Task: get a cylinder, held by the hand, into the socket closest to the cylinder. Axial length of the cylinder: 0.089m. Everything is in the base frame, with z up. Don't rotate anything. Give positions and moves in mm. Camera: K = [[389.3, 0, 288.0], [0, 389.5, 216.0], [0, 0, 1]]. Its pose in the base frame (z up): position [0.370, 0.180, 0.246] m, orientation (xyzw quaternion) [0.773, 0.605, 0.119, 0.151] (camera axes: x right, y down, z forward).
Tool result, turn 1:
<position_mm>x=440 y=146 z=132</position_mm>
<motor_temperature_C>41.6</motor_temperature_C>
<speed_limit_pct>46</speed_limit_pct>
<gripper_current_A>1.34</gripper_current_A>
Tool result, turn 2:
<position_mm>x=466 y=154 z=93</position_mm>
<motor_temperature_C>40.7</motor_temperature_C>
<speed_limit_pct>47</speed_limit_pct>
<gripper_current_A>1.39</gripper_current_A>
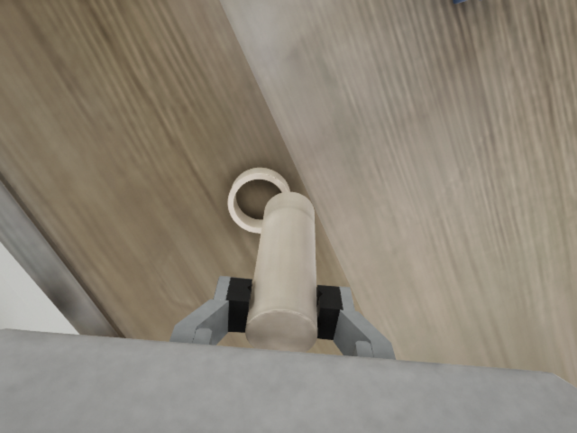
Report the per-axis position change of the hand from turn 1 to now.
x=26 y=8 z=-39
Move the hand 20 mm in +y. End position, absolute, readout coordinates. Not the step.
x=466 y=174 z=93
